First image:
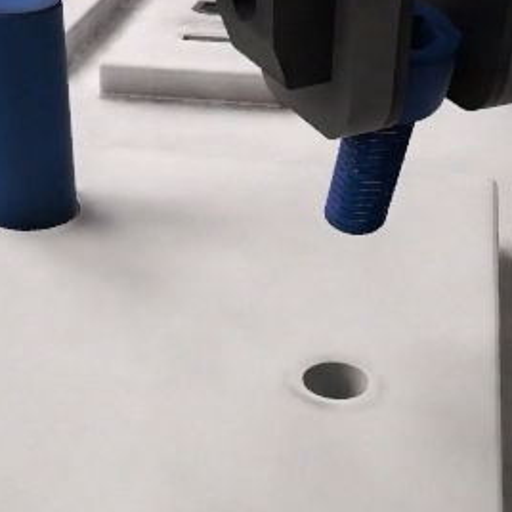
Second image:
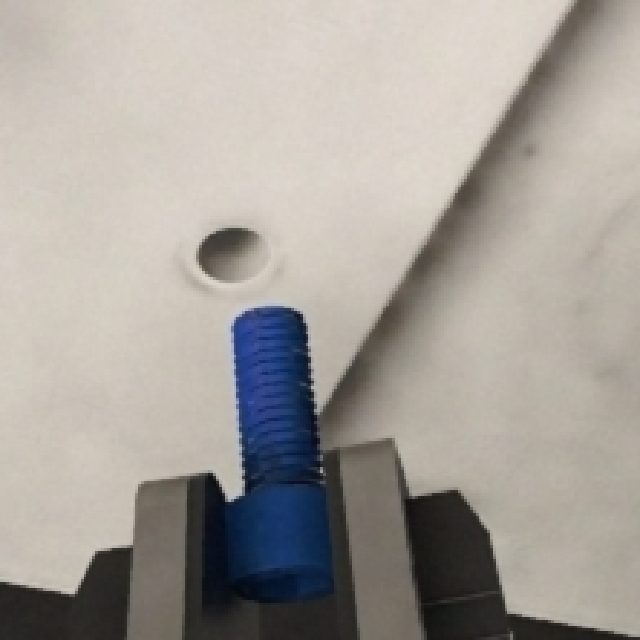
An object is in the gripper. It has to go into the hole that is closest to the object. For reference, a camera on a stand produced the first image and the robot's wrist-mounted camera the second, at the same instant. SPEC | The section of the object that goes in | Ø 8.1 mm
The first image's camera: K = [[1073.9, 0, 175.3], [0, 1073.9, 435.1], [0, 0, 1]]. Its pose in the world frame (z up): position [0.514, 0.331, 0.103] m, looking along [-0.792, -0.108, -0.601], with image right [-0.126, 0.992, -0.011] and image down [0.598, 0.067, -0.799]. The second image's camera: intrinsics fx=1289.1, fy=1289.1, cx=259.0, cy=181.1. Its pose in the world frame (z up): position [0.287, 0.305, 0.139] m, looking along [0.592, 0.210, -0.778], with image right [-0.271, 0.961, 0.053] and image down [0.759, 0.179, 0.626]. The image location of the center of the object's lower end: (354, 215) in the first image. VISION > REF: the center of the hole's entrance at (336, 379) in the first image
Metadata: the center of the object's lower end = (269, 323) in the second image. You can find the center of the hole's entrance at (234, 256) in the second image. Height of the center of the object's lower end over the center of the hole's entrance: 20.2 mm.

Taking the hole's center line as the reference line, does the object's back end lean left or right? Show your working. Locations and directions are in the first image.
Leading end at (354, 215)
10 mm back along its center line: (370, 156)
If it were straight, that would be at (361, 143)
The difference has a component of 10.4 px right
At about 8.05 px/mm, that's 10.4 / 8.05 = 1.3 mm
Its back end leans asin(1.3 / 10) = 7° that way, so its leading end points left
So: right

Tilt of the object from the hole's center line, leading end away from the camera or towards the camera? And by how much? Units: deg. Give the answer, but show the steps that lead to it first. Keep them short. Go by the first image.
If it were straight, the object would be seen about 65° from end-on
It's seen about 48° from end-on
Its back end leans 65 - 48 = 17° towards the camera, so its leading end points away from the camera
So: away, 17°

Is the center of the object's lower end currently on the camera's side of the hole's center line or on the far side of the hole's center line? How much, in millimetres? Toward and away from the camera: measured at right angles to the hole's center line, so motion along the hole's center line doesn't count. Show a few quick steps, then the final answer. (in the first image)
The first image: leading end at (354, 215), hole at (336, 379)
The second image: leading end at (269, 323), hole at (234, 256)
Let g be the gap along the axis, d the offset away from the first image's camera, and s the offset to the right in the first image
s ≈ 0.3 mm
In the first image it looks 21.7 mm out along the axis: 0.83 g + 0.55 d = 21.7
In the second image it looks 7.4 mm out along the axis: 0.67 g - 0.7 d + 0.25 s = 7.4
Solving: g = 20.2 mm, d = 8.9 mm
So: far side, 8.9 mm

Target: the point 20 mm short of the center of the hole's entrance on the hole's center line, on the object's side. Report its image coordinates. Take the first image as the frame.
(348, 247)

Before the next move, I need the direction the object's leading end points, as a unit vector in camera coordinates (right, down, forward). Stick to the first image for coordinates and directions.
[-0.07, 0.57, 0.82]

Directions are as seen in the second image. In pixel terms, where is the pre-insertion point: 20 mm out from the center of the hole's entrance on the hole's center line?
(240, 376)

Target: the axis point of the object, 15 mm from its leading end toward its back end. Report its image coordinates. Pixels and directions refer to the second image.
(281, 456)

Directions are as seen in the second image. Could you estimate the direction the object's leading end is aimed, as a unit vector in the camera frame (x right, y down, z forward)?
[-0.08, -0.84, 0.54]

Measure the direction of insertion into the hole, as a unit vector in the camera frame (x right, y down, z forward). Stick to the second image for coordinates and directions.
[-0.05, -0.63, 0.78]

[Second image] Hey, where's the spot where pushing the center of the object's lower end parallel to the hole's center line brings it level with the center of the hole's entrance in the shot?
(259, 203)

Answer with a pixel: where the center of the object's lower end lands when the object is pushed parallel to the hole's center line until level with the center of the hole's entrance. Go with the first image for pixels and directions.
(341, 345)
